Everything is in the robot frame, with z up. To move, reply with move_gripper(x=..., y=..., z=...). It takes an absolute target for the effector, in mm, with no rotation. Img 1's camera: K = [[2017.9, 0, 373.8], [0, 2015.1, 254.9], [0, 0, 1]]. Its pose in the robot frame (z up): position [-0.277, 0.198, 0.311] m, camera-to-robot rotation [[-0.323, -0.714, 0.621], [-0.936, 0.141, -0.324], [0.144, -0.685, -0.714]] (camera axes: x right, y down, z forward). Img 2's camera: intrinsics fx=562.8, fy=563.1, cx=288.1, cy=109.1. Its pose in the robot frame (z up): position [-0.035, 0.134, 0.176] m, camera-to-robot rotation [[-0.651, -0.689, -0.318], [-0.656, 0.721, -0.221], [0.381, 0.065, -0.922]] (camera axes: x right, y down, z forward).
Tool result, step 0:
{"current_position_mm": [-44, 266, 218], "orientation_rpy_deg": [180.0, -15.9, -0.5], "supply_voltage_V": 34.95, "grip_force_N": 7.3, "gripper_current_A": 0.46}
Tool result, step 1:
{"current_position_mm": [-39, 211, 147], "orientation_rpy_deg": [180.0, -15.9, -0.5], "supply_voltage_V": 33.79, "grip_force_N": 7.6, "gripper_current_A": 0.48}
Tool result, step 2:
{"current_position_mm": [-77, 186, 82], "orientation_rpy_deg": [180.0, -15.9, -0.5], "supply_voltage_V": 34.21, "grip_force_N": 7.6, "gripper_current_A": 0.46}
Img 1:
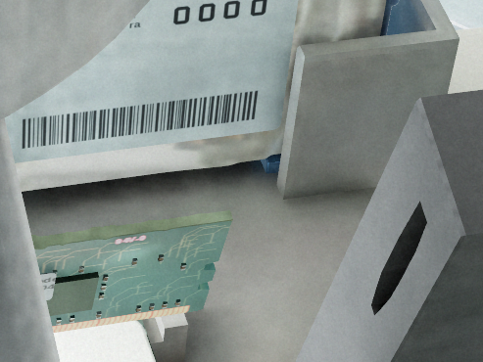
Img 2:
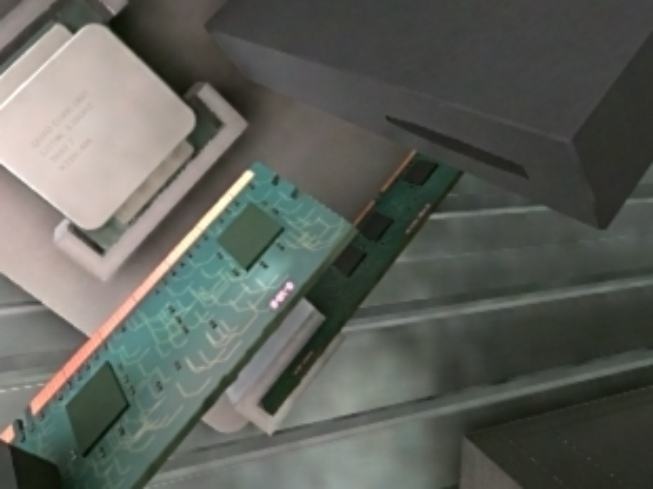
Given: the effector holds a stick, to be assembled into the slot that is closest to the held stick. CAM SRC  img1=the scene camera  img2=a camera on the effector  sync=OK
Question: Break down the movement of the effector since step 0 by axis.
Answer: [-33, -80, -136]
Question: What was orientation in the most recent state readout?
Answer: [180.0, -15.9, -0.5]
